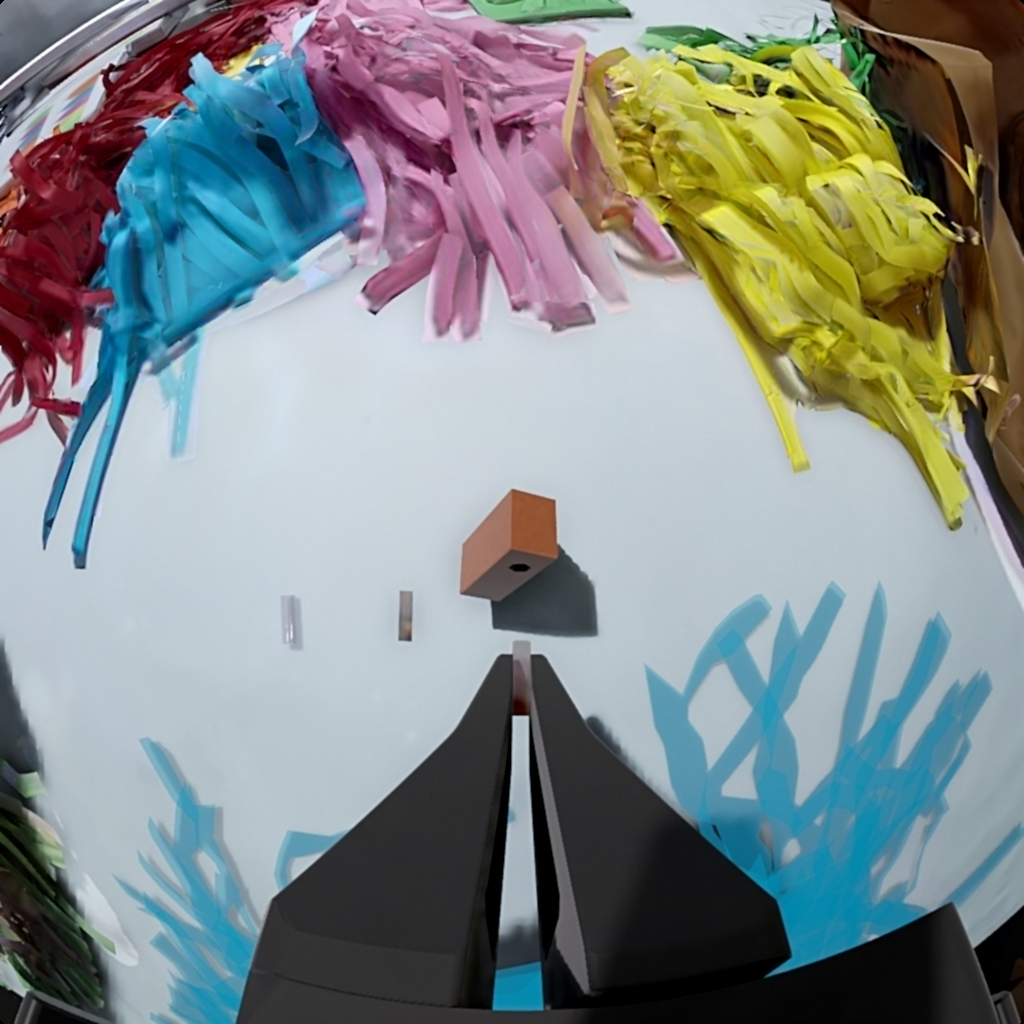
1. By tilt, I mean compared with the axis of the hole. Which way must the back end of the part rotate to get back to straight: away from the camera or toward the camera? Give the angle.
Toward the camera, 6.1°
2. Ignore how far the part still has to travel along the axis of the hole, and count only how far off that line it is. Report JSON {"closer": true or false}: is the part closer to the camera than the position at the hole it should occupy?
{"closer": true}
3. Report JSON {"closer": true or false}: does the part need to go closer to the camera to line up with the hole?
{"closer": false}
